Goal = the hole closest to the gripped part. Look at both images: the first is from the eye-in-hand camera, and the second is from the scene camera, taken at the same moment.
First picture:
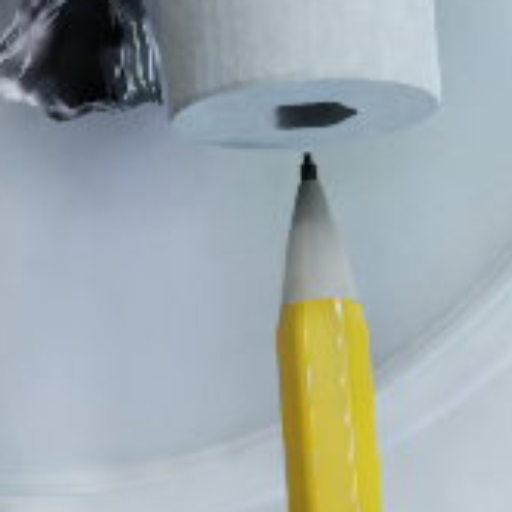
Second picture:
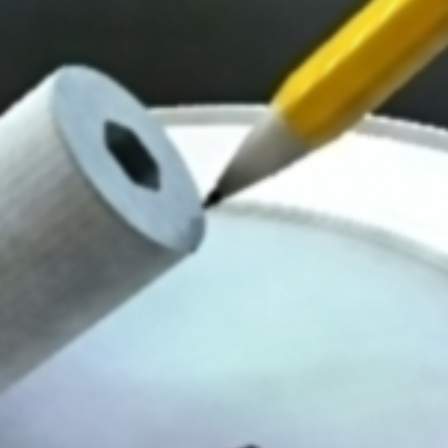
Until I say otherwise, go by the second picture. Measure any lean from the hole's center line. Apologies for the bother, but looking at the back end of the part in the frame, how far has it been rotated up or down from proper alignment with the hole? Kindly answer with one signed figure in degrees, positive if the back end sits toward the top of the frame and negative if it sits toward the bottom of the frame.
+5°
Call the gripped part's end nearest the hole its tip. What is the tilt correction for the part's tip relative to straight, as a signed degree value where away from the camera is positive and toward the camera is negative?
-3°
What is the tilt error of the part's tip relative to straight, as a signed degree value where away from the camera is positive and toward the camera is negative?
+3°
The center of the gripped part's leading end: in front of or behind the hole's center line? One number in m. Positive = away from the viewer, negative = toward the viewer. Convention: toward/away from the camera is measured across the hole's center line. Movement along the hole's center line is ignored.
0.005
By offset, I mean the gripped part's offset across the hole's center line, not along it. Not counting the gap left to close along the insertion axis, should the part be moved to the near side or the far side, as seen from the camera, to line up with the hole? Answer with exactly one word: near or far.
near
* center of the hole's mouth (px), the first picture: (305, 116)
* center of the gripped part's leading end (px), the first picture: (307, 153)
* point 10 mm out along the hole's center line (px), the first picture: (314, 240)
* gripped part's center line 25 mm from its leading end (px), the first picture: (329, 447)
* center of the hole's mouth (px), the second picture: (132, 155)
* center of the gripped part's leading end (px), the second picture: (203, 206)
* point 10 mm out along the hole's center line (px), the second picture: (211, 94)
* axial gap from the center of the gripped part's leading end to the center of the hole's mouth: 0.001 m
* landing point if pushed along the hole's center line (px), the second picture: (198, 210)
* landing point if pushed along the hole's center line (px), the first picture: (306, 145)
